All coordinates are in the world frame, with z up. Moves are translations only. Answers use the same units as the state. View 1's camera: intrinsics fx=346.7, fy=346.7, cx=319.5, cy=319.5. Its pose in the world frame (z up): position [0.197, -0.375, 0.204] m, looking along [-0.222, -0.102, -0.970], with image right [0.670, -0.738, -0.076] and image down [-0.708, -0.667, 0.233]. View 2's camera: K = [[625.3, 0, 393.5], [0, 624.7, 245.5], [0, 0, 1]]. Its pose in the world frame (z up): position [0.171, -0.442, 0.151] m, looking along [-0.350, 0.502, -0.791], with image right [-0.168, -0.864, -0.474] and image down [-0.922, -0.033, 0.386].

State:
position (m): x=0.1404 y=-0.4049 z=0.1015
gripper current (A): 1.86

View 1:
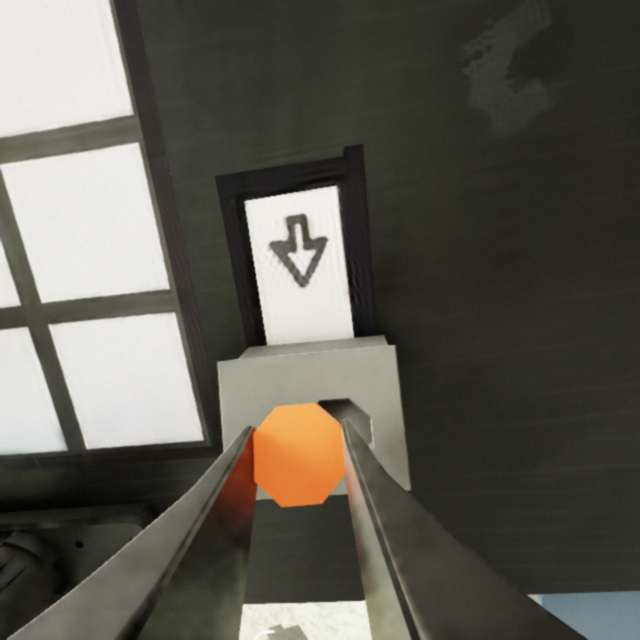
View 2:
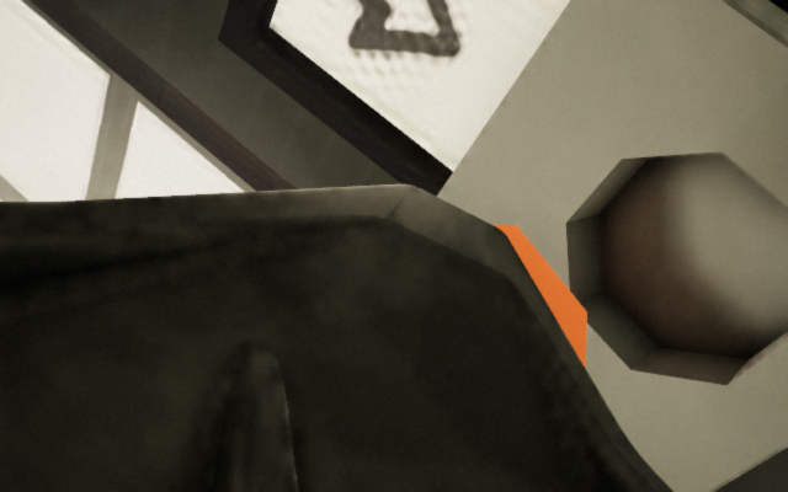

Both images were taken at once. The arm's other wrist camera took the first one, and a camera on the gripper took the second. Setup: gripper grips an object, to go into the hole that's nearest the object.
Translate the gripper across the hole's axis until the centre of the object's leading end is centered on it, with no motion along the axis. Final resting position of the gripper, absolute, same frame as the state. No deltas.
x=0.1451 y=-0.4160 z=0.1029
